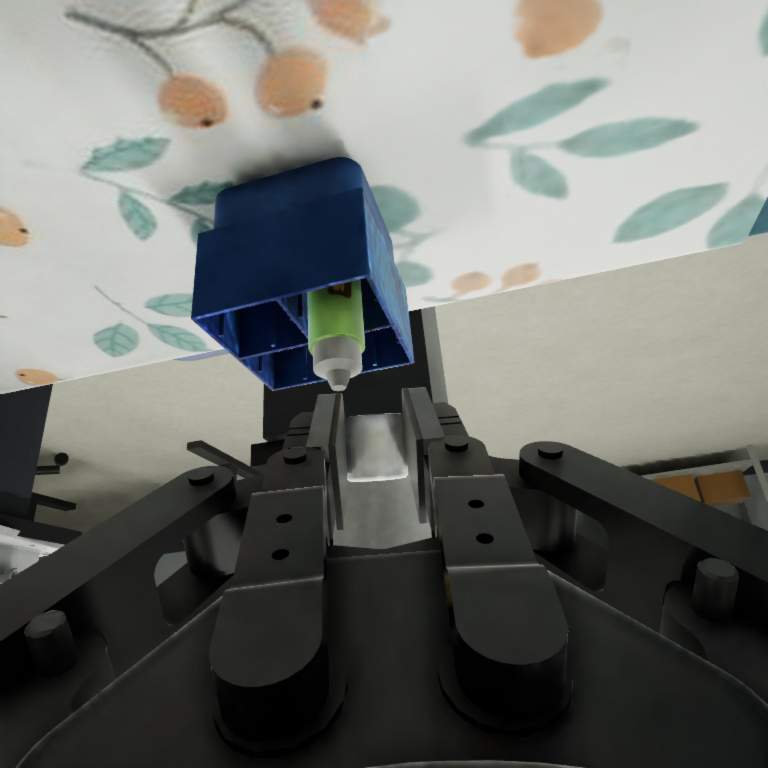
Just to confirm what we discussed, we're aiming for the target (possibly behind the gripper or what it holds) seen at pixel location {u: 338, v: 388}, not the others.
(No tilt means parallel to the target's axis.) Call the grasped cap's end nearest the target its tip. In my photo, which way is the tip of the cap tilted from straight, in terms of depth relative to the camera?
Toward the camera
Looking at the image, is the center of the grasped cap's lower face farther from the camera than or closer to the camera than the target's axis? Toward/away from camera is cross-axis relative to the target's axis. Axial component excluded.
Closer
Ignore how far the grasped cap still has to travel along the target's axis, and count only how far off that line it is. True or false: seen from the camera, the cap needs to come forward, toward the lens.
False
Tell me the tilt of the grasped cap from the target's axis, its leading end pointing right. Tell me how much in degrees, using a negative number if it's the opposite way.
0
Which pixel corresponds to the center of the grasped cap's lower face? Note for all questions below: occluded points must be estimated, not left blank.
(373, 416)
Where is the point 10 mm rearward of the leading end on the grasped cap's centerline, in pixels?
(375, 450)
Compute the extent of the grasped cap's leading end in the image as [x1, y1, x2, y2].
[343, 413, 403, 418]
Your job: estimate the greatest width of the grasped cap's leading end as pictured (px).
61
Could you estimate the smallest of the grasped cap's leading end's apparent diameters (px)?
4
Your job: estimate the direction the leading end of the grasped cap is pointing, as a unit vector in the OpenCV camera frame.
[-0.07, -0.99, 0.12]
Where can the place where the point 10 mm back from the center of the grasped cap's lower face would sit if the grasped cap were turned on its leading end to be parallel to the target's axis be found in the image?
(375, 448)
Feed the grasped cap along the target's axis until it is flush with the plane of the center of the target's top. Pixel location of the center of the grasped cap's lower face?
(370, 382)
